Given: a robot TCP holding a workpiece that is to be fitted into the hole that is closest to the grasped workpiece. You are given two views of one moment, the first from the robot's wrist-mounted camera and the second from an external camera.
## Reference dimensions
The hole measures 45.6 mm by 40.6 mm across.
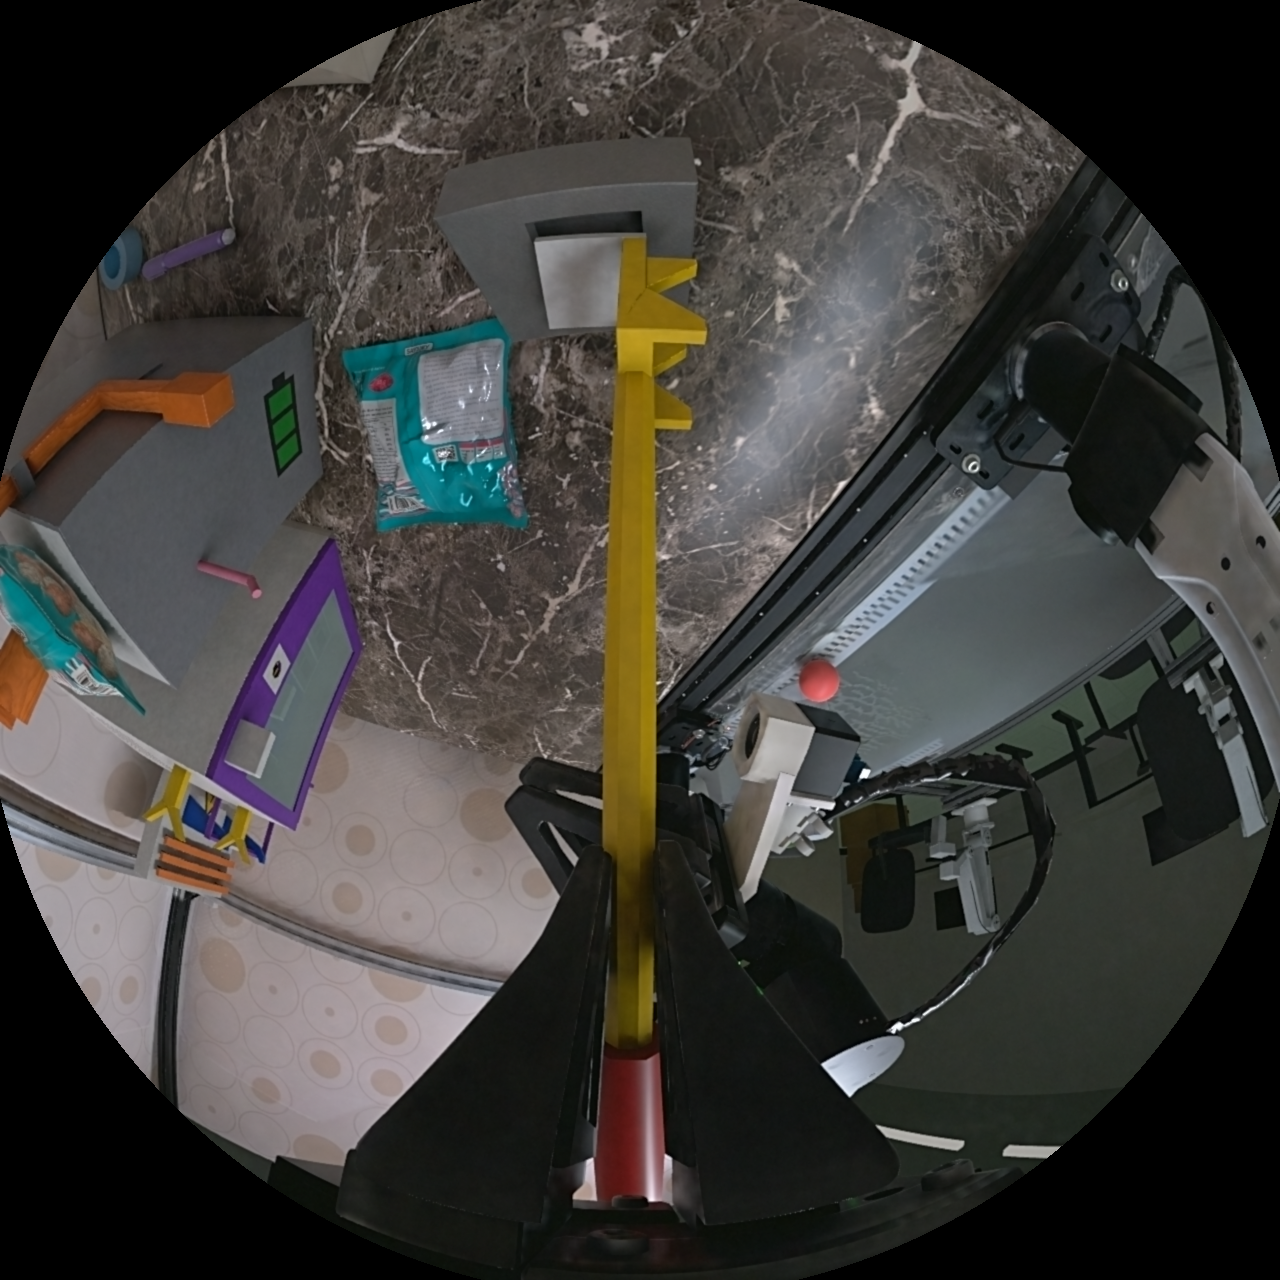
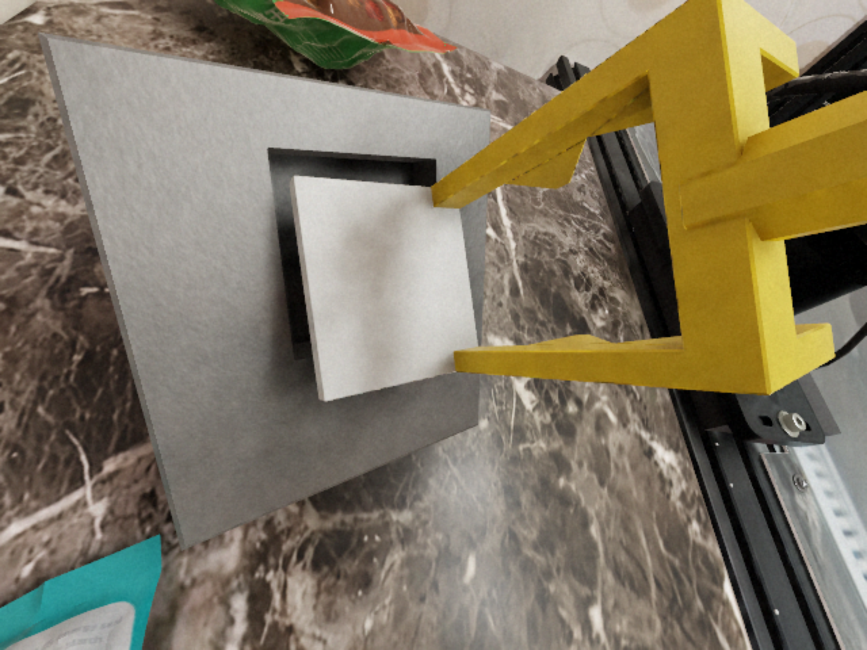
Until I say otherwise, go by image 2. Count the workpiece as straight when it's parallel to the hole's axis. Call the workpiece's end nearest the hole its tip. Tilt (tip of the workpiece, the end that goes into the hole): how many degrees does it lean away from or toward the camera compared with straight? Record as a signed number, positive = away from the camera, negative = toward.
8°
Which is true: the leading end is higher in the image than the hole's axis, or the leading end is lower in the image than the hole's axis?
Lower
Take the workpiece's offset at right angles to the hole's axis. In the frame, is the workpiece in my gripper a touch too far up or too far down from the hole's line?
down
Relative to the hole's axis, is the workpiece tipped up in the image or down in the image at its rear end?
Up
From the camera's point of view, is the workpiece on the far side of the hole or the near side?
The far side
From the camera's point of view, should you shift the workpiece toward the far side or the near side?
The near side
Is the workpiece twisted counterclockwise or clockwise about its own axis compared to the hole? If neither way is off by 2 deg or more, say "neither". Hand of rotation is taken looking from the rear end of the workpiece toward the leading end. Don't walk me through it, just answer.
Clockwise
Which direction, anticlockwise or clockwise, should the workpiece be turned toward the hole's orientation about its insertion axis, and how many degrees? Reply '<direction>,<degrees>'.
anticlockwise,3
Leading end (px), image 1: (593, 280)
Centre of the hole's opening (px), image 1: (590, 253)
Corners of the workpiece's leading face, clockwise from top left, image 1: (535, 237), (646, 232), (643, 321), (550, 323)
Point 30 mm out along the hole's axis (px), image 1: (589, 310)
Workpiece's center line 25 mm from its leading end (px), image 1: (588, 315)
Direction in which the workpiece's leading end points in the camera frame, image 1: [0.01, -0.98, 0.22]
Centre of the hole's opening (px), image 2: (368, 255)
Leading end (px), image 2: (391, 285)
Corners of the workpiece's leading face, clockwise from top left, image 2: (288, 182), (448, 194), (471, 365), (318, 399)
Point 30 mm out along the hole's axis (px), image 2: (439, 274)
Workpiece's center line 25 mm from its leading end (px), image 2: (453, 263)
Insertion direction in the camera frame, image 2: [-0.57, -0.26, 0.78]
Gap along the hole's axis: 10 mm
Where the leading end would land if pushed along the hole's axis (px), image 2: (371, 278)
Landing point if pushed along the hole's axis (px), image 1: (594, 262)
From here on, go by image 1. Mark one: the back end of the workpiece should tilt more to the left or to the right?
right
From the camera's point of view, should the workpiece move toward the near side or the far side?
Toward the near side.
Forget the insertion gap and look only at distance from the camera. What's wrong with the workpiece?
Too far from the camera.
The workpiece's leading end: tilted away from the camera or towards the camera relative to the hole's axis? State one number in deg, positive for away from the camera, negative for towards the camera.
19
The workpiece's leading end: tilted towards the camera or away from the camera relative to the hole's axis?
Away
